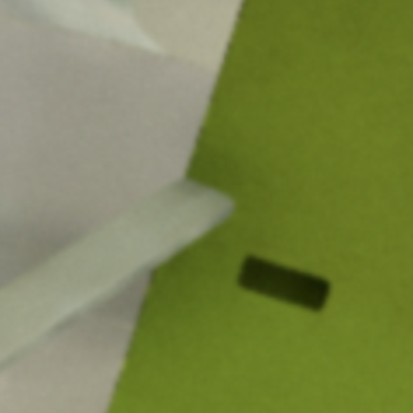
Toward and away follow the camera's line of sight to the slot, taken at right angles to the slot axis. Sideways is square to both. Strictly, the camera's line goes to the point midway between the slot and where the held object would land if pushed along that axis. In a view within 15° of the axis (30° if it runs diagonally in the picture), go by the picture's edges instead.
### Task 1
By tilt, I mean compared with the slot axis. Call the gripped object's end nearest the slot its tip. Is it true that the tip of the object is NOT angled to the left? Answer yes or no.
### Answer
yes

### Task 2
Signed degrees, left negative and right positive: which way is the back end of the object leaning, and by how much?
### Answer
-19°

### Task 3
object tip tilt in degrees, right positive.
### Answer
19

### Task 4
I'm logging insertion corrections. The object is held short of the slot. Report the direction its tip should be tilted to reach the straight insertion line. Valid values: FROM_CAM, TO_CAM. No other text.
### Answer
TO_CAM

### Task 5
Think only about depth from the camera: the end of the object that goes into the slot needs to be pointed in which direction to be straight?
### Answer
Toward the camera

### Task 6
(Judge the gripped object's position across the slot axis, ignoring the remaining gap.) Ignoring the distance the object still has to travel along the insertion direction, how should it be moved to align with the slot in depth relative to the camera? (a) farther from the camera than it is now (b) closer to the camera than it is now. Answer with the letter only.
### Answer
a

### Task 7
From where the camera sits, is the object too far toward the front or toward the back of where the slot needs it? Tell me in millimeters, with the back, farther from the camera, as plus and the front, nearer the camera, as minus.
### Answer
-6.4 mm

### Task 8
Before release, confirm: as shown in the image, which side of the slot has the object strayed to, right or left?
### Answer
Left
